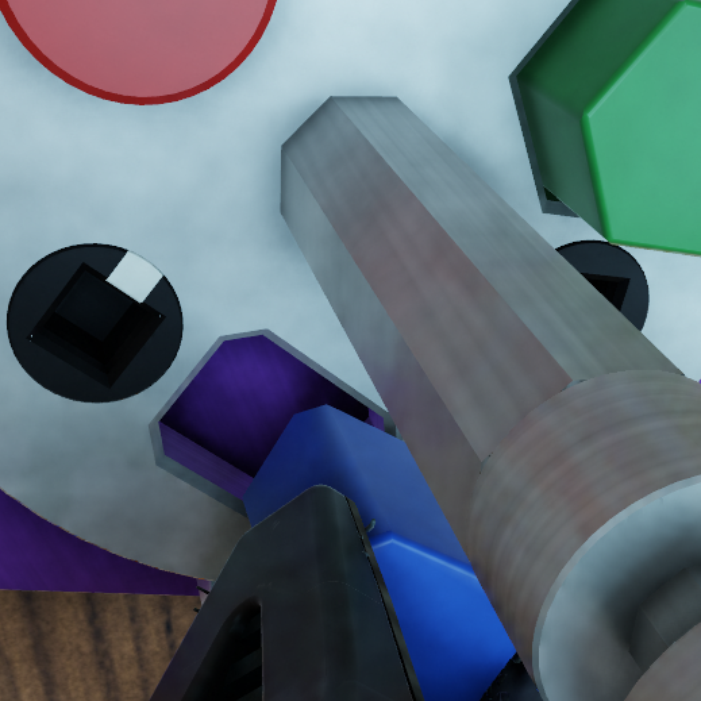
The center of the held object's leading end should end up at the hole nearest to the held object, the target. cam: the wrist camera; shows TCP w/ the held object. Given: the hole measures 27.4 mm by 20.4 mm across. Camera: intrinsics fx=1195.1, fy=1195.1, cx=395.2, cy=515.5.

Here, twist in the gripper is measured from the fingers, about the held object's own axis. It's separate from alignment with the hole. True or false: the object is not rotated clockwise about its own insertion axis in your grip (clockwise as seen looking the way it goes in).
True

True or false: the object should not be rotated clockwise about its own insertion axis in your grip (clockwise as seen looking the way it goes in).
False

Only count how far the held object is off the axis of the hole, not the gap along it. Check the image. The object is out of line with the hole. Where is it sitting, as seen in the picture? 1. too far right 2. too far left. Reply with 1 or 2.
1

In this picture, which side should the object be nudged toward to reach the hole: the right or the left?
It should be nudged toward the left.

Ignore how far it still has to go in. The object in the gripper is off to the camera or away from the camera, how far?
Away from the camera, 9.2 mm.

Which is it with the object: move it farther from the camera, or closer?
Move it closer to the camera, 9.2 mm.

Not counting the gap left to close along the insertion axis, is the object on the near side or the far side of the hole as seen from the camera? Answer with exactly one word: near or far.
far

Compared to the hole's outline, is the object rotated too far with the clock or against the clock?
against

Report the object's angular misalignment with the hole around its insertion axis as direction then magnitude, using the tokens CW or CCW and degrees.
CCW 8

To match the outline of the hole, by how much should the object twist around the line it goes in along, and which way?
Clockwise, 8°.
